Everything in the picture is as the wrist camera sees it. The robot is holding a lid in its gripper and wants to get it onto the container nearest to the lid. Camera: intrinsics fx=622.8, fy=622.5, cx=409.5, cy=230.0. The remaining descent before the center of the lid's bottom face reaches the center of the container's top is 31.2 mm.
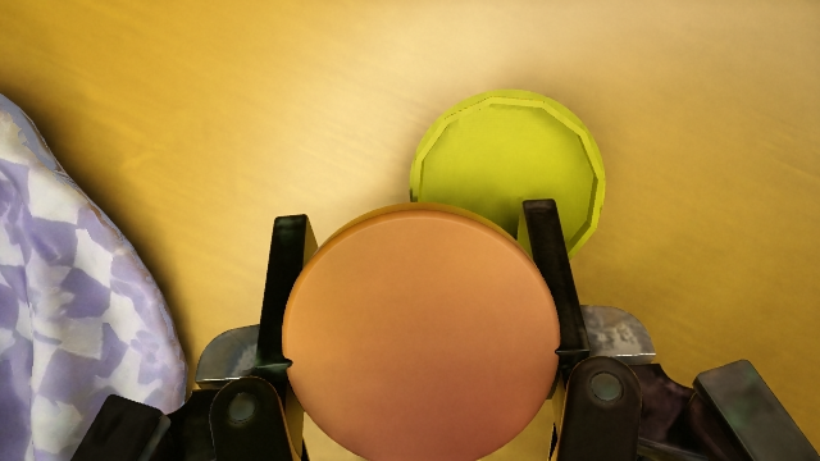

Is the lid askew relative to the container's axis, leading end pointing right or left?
left
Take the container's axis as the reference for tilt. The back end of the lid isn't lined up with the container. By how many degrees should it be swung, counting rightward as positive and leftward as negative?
-5°
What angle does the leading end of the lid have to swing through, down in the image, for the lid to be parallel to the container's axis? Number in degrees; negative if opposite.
-1
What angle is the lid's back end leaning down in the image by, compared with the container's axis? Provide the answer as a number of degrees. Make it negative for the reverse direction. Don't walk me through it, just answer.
-1
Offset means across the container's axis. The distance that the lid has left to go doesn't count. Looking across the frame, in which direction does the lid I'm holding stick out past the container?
To the left.
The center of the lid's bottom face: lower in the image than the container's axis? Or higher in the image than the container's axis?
lower
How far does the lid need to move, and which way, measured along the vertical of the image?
21.5 mm toward the top
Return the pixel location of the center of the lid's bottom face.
(420, 328)
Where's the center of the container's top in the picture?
(505, 193)
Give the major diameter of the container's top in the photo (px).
192 px
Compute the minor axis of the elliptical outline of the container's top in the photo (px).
184 px
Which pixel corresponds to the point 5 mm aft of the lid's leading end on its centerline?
(420, 339)
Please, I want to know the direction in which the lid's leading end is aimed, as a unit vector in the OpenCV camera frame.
[0.04, -0.22, 0.97]
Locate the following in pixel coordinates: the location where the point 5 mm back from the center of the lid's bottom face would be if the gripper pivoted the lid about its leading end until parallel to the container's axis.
(417, 339)
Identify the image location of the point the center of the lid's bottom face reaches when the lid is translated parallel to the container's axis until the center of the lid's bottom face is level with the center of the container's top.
(435, 279)
